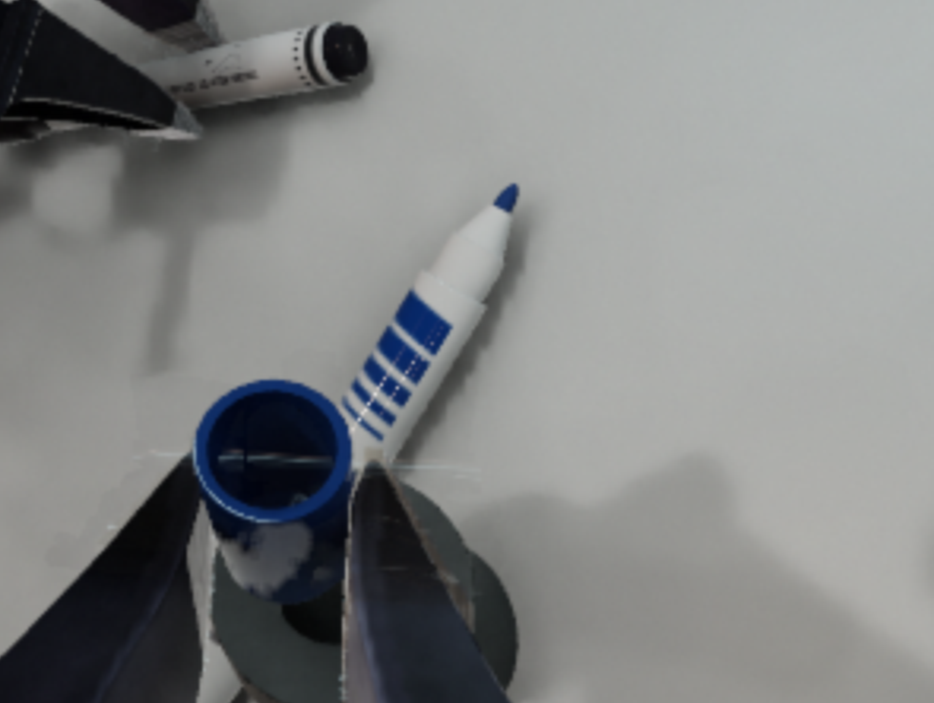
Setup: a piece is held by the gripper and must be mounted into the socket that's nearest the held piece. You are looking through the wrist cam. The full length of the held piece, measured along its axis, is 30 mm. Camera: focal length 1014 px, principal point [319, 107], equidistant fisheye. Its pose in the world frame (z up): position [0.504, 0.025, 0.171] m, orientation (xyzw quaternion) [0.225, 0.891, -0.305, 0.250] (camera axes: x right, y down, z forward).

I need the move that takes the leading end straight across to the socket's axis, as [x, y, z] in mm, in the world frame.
[-4.5, 1.3, -3.3]
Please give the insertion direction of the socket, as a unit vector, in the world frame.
[0.59, 0.00, -0.81]
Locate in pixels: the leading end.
[294, 546]
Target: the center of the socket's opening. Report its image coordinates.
[341, 588]
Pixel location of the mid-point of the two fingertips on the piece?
[282, 445]
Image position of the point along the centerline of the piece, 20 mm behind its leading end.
[285, 488]
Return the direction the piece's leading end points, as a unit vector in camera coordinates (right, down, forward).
[0.02, 0.68, 0.74]
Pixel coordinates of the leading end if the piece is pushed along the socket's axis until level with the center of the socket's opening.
[300, 589]
